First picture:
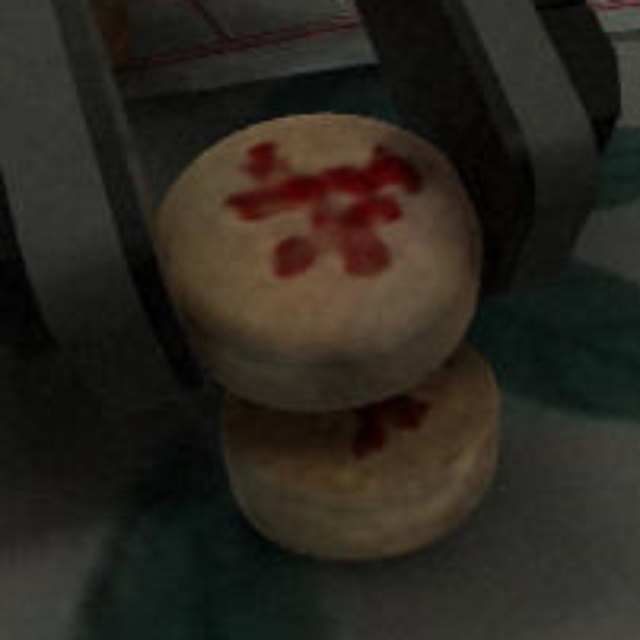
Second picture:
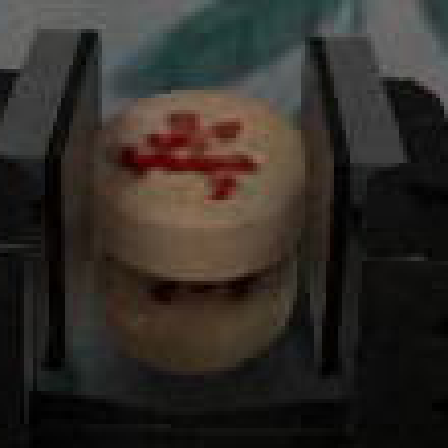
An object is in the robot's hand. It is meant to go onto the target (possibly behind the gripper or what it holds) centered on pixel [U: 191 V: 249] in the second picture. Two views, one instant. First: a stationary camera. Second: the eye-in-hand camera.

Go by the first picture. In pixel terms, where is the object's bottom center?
(331, 289)

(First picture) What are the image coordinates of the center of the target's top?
(363, 388)

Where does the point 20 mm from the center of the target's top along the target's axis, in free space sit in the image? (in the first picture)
(353, 196)

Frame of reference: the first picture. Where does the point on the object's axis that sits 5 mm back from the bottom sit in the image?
(326, 252)

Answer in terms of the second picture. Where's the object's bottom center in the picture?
(198, 216)

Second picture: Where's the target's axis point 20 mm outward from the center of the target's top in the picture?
(174, 148)

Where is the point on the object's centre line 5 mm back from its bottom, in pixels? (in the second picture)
(199, 180)

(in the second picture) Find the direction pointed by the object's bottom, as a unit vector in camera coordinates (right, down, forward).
[0.01, 0.83, 0.56]

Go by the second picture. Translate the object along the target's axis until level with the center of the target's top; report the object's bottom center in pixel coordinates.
(205, 264)

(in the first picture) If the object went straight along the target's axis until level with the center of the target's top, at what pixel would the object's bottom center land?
(337, 378)

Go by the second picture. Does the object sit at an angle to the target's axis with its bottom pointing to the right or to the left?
left

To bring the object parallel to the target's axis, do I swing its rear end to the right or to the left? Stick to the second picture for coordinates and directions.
left

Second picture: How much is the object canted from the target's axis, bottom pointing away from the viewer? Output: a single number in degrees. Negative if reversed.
-15

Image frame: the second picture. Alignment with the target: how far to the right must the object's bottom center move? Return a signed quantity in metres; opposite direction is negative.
-0.0014

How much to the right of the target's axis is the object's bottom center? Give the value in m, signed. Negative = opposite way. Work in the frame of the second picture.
+0.0014

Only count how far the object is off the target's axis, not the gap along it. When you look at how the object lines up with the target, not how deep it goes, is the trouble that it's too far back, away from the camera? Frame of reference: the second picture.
No

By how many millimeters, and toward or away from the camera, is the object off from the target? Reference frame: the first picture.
1.6 mm away from the camera.
